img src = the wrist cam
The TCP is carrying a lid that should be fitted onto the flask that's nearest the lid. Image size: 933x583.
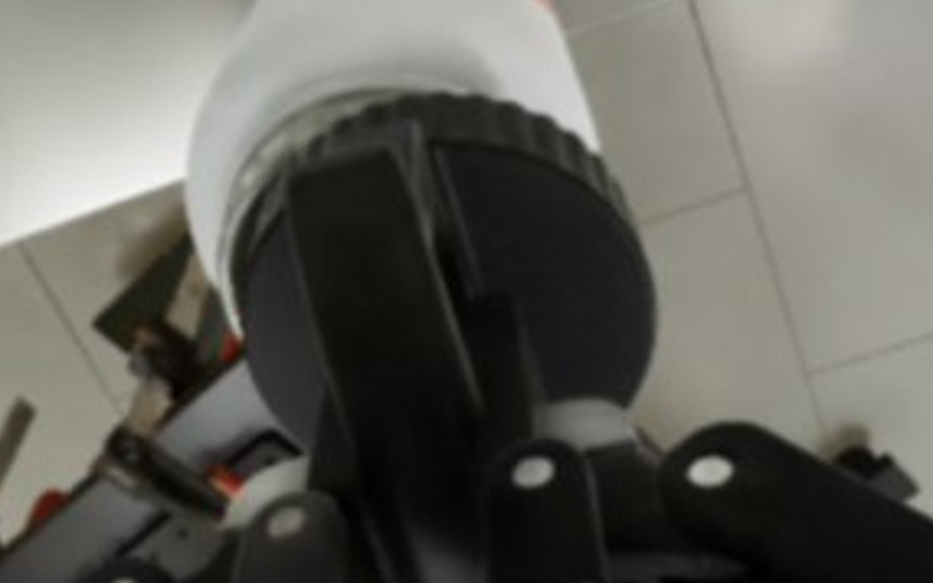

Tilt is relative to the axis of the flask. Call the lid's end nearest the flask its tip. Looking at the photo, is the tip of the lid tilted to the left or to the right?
To the right.
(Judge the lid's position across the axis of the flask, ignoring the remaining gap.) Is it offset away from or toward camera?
Toward
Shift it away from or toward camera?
Away
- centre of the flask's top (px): (385, 282)
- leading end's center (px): (446, 266)
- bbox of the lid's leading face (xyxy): [256, 89, 637, 421]
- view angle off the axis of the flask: 31°
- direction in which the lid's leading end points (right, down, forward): [0.05, -0.38, 0.92]
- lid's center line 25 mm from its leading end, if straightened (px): (447, 344)
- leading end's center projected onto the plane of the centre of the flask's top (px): (446, 260)
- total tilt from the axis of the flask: 2°
